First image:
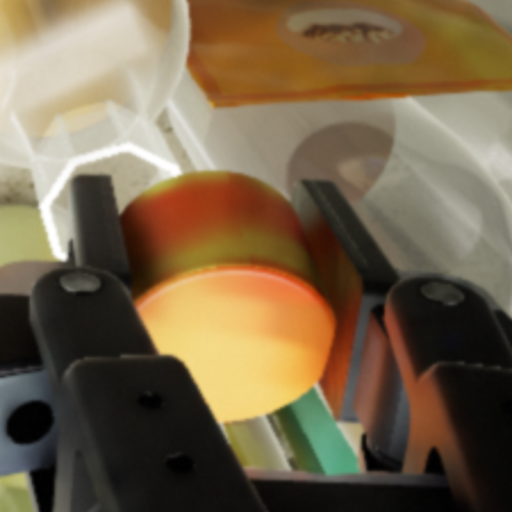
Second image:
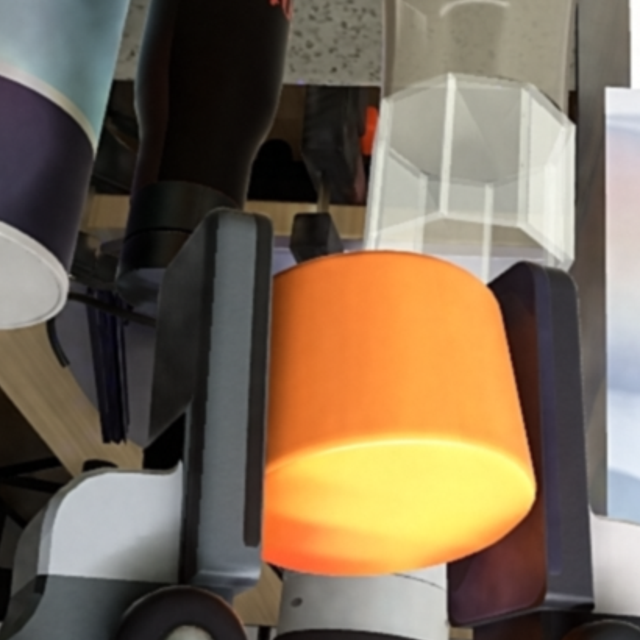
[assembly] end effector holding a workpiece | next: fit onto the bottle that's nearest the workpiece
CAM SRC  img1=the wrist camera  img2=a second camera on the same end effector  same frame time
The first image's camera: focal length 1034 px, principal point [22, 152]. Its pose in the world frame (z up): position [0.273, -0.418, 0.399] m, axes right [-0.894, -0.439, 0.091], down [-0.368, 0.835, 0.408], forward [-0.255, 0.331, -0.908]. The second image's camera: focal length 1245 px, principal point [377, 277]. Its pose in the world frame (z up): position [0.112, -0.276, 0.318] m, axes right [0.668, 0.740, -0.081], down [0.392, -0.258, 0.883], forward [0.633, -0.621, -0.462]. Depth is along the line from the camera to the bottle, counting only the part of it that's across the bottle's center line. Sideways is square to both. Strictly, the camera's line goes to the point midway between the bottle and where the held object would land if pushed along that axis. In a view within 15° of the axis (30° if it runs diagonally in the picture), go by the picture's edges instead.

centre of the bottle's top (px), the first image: [116, 212]
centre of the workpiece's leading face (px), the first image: [204, 245]
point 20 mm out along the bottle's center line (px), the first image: [139, 274]
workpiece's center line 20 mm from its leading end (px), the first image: [221, 337]
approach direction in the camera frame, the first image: [-0.09, -0.41, 0.91]
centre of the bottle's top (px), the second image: [464, 266]
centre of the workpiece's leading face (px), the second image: [362, 328]
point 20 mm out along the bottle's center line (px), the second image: [455, 425]
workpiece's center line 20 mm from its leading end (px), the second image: [379, 493]
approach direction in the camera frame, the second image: [0.08, -0.88, 0.46]
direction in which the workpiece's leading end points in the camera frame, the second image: [-0.09, -0.81, 0.58]
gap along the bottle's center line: 11.4 mm
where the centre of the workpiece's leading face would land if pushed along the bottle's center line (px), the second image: [371, 239]
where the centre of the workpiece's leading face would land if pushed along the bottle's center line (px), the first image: [187, 212]
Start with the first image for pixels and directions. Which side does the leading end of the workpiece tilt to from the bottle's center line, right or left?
right
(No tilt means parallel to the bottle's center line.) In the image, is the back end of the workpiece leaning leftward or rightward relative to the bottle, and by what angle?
Leftward, 10°
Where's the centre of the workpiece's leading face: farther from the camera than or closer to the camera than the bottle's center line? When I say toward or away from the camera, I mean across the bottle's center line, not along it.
farther
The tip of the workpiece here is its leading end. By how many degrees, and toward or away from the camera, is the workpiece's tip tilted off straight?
8 degrees, toward the camera.
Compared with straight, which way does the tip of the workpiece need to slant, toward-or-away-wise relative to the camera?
Away from the camera
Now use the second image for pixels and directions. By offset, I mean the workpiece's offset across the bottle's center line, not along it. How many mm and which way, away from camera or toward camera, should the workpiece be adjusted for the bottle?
4.9 mm away from the camera.
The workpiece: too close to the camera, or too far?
Too close
